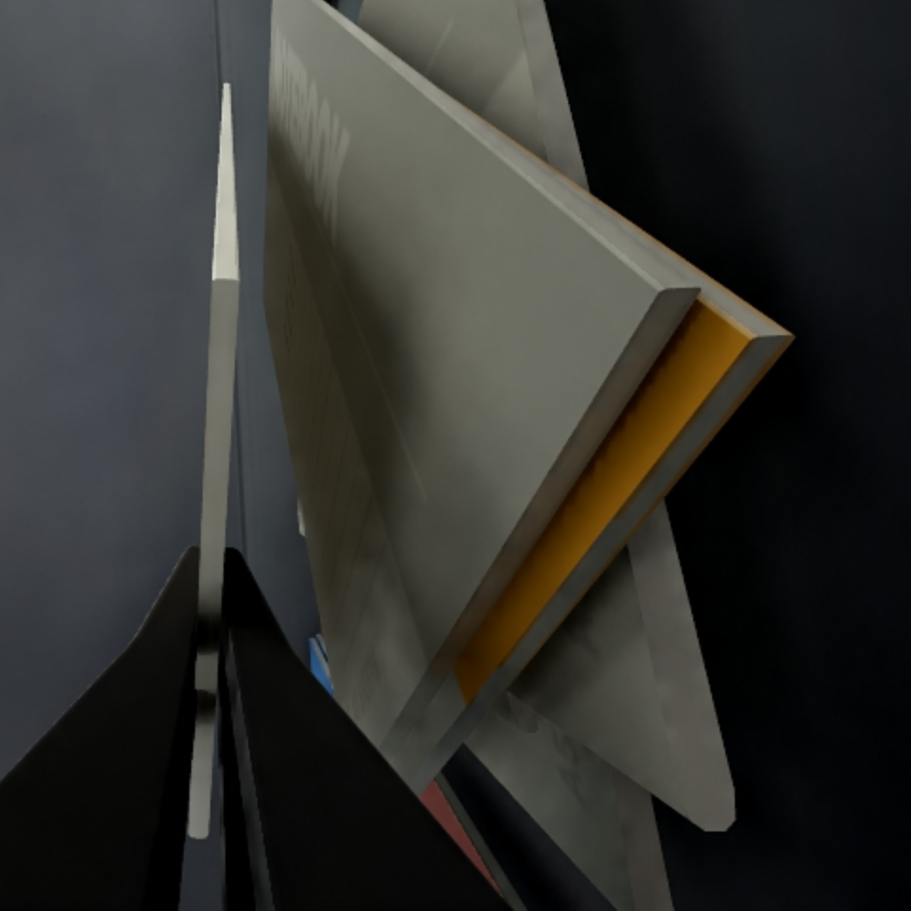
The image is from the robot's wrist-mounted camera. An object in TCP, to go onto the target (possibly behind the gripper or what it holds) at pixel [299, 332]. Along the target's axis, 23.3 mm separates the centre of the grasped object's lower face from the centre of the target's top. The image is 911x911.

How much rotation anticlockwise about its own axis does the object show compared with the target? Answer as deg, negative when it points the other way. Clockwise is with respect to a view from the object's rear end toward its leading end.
8.8
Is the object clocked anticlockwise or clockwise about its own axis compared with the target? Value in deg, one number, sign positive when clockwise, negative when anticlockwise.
-8.8
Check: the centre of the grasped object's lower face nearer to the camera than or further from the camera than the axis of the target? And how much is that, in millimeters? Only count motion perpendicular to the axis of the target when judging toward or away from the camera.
Hard to tell from this view: probably between 4 mm further and 19 mm further. A closer look or another angle would help.
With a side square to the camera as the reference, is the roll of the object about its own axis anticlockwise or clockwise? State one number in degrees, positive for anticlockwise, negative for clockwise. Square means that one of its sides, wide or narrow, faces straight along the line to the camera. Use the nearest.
-31.5
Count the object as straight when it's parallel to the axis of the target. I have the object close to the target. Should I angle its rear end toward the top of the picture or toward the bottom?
Bottom
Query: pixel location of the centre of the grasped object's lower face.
[222, 357]
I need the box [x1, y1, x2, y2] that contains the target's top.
[262, 41, 520, 797]
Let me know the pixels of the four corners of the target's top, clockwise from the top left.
[267, 41], [520, 502], [350, 797], [262, 303]
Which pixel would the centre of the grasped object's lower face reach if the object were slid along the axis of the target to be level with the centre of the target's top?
[296, 353]
